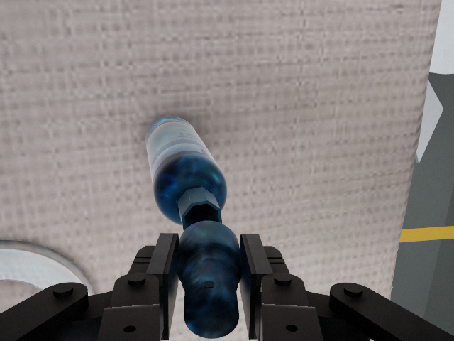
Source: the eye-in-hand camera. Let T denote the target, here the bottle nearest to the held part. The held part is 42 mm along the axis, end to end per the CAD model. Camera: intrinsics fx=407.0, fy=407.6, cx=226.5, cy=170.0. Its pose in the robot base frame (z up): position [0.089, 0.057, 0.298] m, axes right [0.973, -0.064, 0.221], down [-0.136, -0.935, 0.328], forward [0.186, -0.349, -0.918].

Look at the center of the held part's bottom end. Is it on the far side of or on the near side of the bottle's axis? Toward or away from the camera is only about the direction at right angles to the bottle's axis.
far side
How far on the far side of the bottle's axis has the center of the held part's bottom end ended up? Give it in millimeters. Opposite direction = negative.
2.1
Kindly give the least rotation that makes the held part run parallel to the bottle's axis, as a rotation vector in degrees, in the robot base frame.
[0, 11, 0]
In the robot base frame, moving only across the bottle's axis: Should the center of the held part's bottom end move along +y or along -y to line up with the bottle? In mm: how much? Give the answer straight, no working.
+y, 2.3 mm
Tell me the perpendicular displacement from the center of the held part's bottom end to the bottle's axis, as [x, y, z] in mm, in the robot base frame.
[0.6, 2.3, 0.0]
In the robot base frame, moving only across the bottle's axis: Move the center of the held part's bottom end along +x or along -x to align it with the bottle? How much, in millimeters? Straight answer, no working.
+x, 0.6 mm
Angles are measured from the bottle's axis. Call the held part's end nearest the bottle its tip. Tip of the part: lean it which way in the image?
Left
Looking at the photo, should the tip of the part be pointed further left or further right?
It should be pointed further left.
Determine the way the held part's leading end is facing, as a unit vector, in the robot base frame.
[0.19, 0.00, -0.98]
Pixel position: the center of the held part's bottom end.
(209, 246)
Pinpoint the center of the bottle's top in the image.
(202, 220)
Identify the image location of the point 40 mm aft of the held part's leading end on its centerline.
(208, 313)
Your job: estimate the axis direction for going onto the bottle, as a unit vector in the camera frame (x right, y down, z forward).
[-0.22, -0.33, 0.92]
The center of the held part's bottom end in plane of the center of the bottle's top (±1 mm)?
no
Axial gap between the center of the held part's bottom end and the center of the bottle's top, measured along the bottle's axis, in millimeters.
19.1 mm
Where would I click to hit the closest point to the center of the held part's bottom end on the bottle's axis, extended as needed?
(210, 241)
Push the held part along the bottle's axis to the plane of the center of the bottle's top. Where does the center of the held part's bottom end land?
(201, 225)
